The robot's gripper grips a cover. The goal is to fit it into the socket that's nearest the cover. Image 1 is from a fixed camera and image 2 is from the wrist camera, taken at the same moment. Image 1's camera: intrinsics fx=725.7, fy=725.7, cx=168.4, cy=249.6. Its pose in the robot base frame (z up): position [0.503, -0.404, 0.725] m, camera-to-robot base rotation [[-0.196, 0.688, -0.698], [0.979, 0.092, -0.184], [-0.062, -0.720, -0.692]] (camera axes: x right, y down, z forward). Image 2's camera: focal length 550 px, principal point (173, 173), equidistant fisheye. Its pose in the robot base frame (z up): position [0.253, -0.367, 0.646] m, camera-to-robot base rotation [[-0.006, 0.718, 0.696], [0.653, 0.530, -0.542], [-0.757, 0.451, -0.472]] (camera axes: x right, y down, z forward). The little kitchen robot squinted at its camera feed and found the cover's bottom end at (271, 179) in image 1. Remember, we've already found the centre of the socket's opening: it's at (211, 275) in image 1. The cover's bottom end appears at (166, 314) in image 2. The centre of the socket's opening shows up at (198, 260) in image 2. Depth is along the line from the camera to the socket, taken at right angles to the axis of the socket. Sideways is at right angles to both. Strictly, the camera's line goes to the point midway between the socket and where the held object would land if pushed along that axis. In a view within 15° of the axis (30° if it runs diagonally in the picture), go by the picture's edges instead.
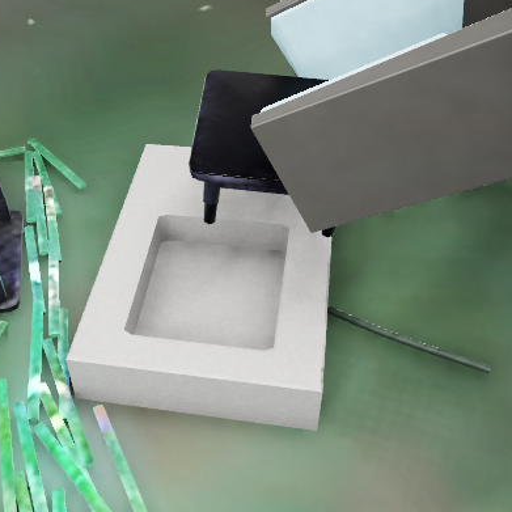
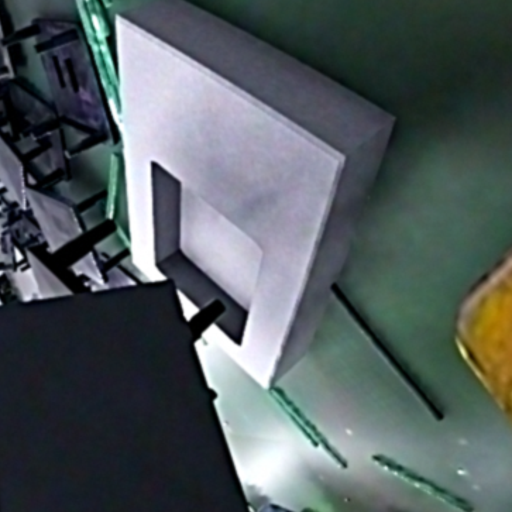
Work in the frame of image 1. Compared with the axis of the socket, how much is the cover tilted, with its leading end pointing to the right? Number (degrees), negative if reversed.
-4.4

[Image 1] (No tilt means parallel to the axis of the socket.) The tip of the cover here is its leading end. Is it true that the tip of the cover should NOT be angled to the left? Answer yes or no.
yes

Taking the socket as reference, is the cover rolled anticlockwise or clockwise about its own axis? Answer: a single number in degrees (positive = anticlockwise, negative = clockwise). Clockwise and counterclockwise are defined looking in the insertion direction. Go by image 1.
3.0

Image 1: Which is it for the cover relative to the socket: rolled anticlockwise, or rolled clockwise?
anticlockwise

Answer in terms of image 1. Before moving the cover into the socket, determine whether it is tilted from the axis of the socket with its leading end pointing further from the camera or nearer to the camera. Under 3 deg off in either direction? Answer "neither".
neither

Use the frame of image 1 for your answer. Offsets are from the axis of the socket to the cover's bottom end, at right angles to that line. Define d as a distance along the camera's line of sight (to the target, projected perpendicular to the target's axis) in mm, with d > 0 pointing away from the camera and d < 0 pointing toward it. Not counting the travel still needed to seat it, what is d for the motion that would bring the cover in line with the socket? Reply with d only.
-12.7

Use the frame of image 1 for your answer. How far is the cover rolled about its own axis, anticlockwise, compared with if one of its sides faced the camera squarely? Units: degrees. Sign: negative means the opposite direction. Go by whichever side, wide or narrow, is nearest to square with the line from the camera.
2.6

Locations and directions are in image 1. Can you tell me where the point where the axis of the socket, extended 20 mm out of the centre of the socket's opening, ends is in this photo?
(209, 220)

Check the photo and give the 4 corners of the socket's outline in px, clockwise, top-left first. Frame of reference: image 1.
(159, 213), (289, 224), (274, 351), (121, 333)

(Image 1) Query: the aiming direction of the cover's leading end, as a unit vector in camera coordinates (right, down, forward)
[-0.01, 0.71, 0.71]

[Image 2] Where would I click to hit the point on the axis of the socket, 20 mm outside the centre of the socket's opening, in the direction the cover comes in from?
(139, 301)

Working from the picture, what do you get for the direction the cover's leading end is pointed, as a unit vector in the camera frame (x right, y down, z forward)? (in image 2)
[0.70, -0.49, 0.51]

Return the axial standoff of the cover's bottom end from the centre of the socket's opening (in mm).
22.9 mm

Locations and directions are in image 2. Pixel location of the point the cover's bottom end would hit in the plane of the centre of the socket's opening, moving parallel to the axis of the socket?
(242, 258)

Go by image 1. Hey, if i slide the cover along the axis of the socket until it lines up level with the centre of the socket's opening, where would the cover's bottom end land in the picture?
(268, 243)

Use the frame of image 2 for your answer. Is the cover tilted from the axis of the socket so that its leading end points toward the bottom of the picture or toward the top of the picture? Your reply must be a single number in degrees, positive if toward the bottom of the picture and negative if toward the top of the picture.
-4.0

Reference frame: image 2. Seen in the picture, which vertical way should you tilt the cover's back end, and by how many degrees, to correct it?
Up, 4.0°
